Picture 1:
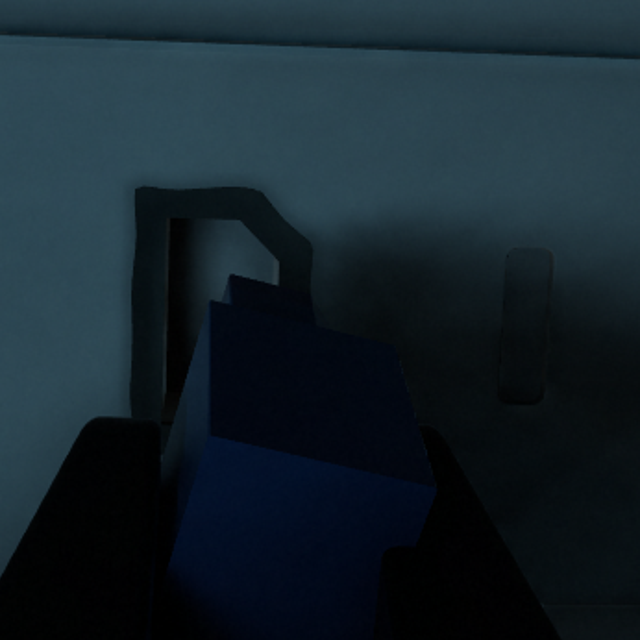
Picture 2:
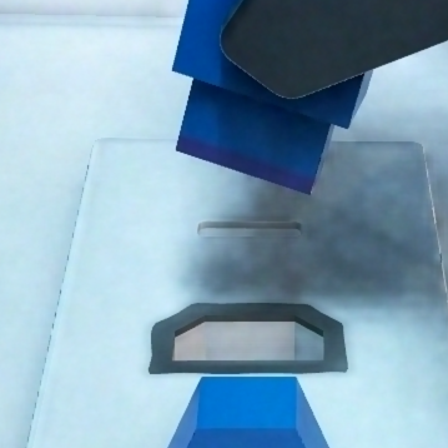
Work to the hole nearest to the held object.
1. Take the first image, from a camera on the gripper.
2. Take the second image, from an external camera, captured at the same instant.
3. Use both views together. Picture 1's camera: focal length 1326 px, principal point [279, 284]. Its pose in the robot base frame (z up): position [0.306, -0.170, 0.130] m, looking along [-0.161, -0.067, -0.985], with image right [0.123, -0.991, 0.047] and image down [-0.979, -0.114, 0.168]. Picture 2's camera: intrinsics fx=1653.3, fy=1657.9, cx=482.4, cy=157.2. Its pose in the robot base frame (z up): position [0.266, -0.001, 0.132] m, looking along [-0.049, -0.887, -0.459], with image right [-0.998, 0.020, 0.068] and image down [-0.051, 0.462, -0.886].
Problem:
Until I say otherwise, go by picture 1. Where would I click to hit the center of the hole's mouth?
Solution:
[220, 324]

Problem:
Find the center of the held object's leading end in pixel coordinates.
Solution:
[251, 392]

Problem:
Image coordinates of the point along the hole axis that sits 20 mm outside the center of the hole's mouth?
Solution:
[221, 378]

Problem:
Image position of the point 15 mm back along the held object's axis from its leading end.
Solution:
[258, 509]

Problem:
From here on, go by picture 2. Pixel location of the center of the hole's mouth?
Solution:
[249, 337]

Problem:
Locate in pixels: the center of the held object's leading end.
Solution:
[250, 159]

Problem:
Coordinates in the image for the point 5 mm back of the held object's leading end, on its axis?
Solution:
[260, 122]

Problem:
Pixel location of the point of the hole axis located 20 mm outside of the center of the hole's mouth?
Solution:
[250, 196]

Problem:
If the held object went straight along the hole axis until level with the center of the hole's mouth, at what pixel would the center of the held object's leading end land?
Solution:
[250, 327]

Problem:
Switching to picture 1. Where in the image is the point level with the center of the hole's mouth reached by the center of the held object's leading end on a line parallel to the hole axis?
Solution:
[244, 325]

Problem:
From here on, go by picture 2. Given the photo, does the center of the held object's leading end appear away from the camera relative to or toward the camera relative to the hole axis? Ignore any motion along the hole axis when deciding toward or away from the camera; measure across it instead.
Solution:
Away

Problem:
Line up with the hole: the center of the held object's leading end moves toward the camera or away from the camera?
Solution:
Toward

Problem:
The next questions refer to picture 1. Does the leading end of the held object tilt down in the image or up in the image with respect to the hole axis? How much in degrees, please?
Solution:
Up, 13°
